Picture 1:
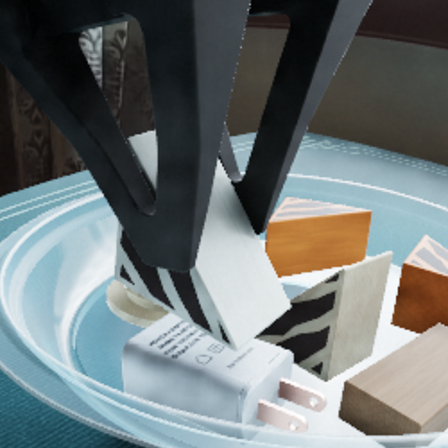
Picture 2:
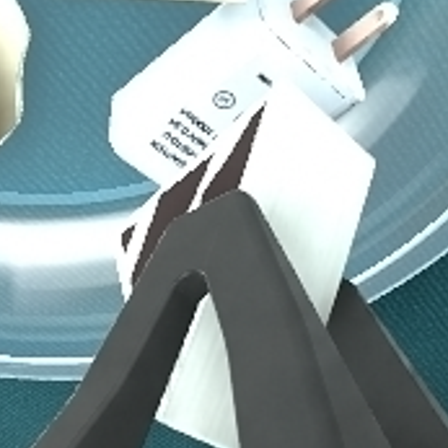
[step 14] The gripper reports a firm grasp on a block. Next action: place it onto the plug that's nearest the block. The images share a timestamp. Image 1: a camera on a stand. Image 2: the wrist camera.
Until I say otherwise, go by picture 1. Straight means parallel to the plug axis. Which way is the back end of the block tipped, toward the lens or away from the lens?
Toward the lens

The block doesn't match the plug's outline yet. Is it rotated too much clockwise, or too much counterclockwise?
It's rotated too much clockwise.

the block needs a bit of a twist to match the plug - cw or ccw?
ccw

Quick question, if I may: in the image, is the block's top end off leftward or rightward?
It is off 8.7° rightward.

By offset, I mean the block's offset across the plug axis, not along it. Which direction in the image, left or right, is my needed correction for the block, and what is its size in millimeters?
Right, 1.6 mm

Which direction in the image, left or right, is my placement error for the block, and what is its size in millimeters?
Left, 1.6 mm

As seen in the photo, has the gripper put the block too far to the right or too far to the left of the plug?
It has put it too far to the left.
